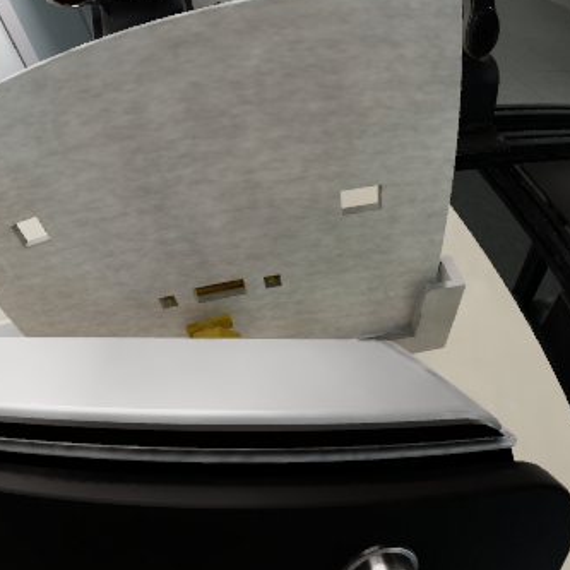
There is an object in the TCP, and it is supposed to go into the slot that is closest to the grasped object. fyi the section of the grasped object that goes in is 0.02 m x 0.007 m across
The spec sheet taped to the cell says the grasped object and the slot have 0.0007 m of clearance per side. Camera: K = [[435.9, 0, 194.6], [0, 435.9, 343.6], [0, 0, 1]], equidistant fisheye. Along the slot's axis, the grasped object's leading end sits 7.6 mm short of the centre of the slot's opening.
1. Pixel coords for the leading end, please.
(208, 322)

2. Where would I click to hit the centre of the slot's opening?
(219, 291)

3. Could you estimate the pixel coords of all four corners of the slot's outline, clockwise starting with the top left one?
(192, 289), (242, 279), (246, 293), (198, 303)

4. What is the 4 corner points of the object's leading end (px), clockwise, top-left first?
(184, 323), (229, 311), (232, 321), (189, 333)

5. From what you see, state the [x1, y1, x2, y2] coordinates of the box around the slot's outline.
[192, 279, 246, 303]

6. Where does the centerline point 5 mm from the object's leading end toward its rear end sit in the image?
(210, 331)

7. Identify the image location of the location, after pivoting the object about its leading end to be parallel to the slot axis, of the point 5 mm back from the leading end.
(209, 331)

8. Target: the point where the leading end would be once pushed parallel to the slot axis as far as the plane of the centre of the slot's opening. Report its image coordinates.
(208, 309)

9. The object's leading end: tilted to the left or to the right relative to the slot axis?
left

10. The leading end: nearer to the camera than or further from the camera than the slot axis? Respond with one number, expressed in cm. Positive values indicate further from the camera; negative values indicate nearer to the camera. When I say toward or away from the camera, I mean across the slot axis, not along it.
+1.09

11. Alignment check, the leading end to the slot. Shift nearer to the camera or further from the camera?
nearer
